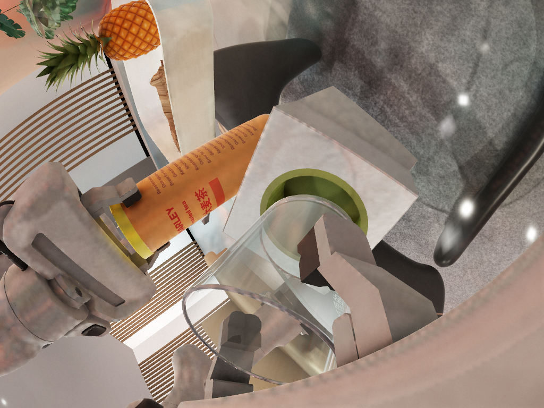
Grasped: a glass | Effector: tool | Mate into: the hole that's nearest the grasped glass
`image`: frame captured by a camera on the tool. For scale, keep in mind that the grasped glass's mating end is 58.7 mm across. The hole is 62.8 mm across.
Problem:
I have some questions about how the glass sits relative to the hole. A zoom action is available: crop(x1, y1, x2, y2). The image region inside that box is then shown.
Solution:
crop(210, 118, 500, 408)
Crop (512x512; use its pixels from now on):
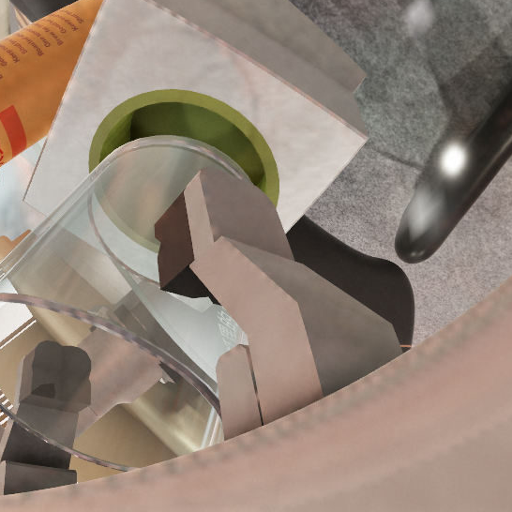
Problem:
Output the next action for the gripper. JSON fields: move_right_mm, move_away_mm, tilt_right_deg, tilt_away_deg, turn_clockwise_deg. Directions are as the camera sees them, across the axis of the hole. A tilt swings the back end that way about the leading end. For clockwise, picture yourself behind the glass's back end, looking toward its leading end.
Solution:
{"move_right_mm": -3.3, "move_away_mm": 4.9, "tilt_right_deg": 0, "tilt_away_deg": 1, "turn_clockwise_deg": 0}
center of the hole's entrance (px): (179, 184)
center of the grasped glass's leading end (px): (175, 214)
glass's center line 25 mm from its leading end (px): (151, 266)
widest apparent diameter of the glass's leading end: 175 px
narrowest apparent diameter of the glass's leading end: 141 px
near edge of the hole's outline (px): (212, 110)
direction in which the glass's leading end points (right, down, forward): [0.38, -0.44, 0.82]
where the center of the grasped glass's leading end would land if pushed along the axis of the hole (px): (192, 177)
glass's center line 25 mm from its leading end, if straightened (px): (151, 266)
